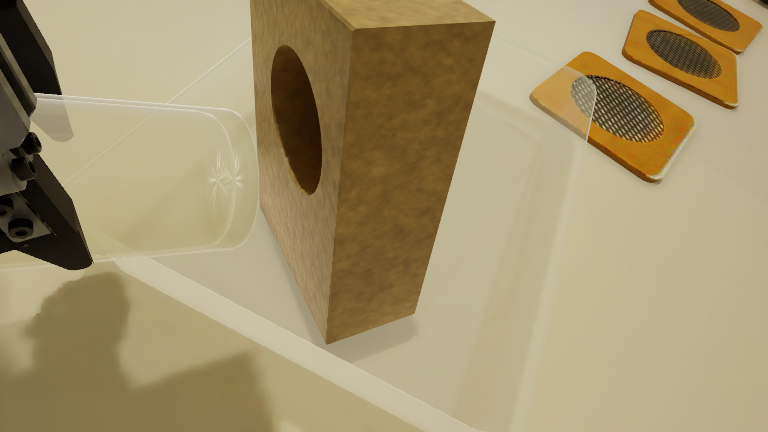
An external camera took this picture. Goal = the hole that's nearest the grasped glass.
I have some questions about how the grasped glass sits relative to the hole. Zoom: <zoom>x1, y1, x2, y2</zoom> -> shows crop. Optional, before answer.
<zoom>10, 10, 370, 370</zoom>
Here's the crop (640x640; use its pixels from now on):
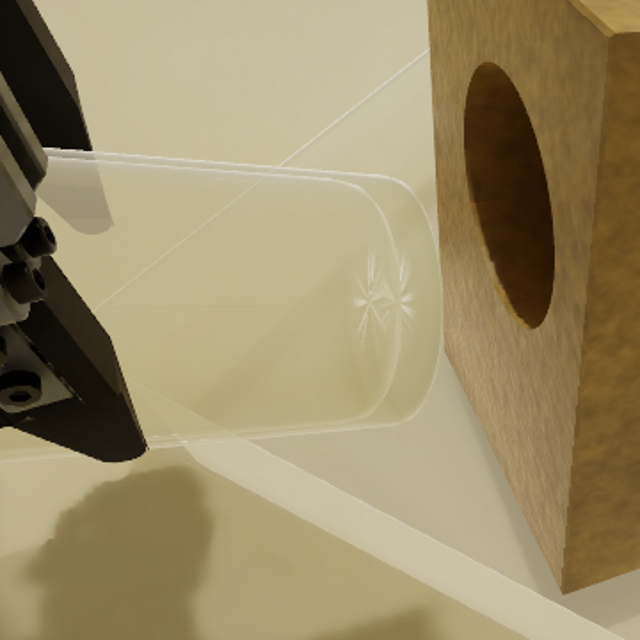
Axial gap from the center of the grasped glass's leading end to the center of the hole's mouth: 28 mm

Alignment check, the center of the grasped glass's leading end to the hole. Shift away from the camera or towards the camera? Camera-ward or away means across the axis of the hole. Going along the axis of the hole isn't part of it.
Towards
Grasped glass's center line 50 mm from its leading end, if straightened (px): (181, 342)
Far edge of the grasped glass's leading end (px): (364, 300)
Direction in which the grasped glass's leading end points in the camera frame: [0.80, -0.05, 0.60]
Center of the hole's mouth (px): (504, 200)
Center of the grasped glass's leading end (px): (401, 302)
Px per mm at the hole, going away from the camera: 1.2
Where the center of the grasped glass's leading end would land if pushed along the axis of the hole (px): (507, 282)

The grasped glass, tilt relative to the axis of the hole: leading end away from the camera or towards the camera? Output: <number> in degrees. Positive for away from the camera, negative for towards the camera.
10.2

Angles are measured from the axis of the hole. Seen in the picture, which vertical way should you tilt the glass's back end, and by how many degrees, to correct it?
Down, 10.2°
